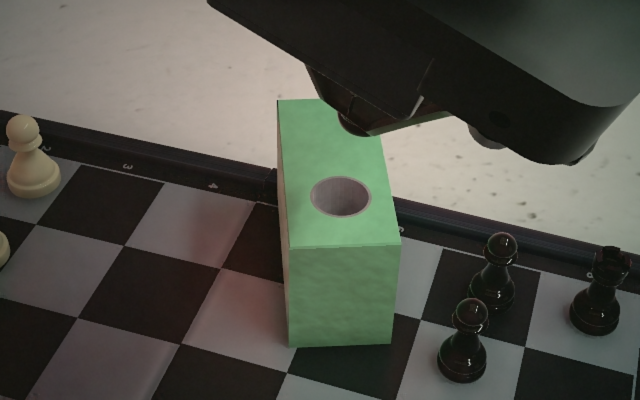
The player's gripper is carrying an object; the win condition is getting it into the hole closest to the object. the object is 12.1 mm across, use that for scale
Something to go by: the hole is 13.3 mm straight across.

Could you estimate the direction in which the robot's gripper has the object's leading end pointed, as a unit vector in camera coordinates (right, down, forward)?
[0.05, 0.53, 0.85]
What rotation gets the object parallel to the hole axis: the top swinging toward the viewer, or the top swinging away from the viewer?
away
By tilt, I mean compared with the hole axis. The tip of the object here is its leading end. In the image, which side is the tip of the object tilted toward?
Right
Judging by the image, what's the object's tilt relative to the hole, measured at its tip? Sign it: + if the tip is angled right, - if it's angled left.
3°
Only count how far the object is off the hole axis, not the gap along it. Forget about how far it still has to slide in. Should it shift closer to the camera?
No
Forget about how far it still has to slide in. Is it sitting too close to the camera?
Yes
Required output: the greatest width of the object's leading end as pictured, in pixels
56 px
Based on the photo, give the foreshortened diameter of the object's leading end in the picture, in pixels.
45 px
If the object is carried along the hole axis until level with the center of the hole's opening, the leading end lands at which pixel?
[359, 205]
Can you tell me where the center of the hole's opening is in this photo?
[340, 196]
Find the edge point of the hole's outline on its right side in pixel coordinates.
[368, 198]
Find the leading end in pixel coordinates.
[365, 115]
